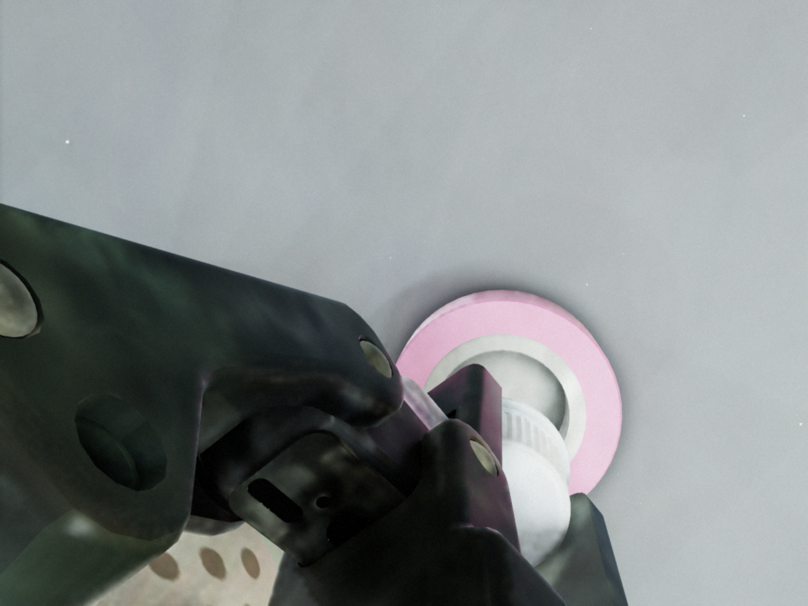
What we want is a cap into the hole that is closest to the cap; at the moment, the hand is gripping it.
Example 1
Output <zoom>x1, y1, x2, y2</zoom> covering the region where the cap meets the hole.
<zoom>340, 290, 640, 590</zoom>
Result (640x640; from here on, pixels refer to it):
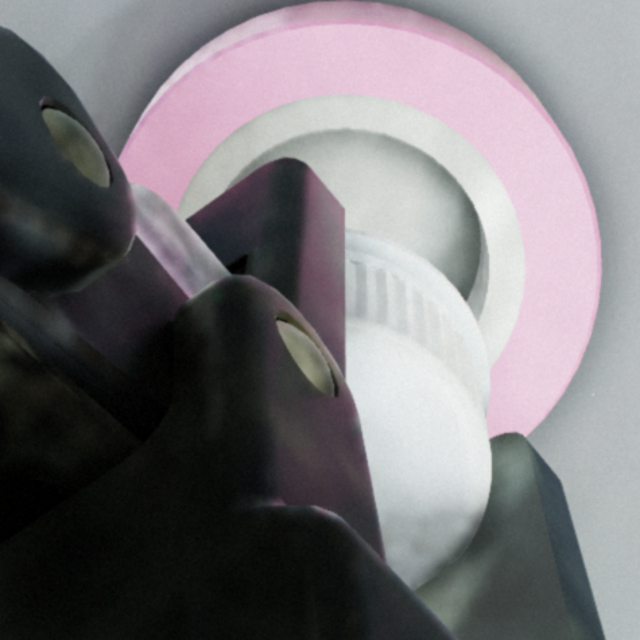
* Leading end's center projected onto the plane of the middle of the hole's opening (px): (323, 269)
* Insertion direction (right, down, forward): [0.11, -0.14, 0.98]
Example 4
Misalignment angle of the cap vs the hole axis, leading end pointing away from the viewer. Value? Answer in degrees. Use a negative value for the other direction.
-7
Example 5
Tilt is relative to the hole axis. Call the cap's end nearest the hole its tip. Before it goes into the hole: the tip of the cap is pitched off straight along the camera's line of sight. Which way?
Toward the lens
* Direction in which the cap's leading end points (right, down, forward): [0.11, -0.26, 0.96]
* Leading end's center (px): (322, 375)
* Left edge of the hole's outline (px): (202, 267)
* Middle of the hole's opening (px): (344, 267)
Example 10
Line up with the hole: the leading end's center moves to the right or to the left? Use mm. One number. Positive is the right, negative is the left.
2
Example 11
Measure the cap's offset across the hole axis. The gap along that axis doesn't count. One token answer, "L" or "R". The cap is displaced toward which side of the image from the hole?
L
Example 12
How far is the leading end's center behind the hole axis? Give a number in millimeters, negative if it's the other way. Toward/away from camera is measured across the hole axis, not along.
0
